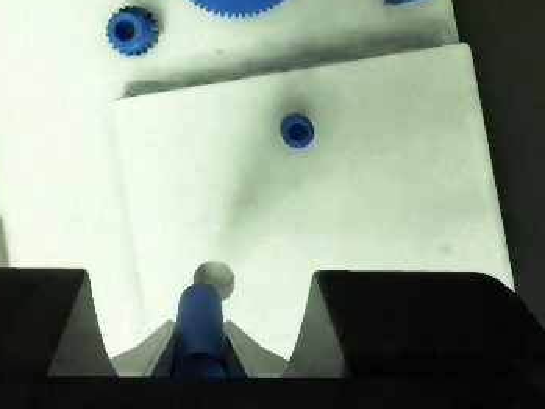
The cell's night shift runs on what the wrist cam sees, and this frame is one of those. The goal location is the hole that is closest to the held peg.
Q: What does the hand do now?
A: Swing the held peg's tail end 3 deg to the left and 9 deg further from the camera, pivoting on its leading end. Shift the held peg 4.2 mm to the right and 4.9 mm further from the camera. Then guide it straight in.
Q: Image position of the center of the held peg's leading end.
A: [200, 306]
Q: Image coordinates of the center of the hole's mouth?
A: [214, 281]
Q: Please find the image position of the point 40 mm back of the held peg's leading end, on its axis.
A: [199, 367]
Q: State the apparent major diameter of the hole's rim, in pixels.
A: 43 px
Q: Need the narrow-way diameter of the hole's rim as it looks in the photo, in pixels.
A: 41 px
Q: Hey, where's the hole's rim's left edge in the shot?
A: [193, 278]
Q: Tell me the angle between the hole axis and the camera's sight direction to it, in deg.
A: 28 deg
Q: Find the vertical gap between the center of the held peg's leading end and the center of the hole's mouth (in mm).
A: 27.2 mm
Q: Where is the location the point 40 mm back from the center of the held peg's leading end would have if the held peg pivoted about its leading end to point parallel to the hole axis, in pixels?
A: [188, 391]
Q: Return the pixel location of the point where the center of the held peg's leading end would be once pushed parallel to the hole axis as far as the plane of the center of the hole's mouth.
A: [205, 268]
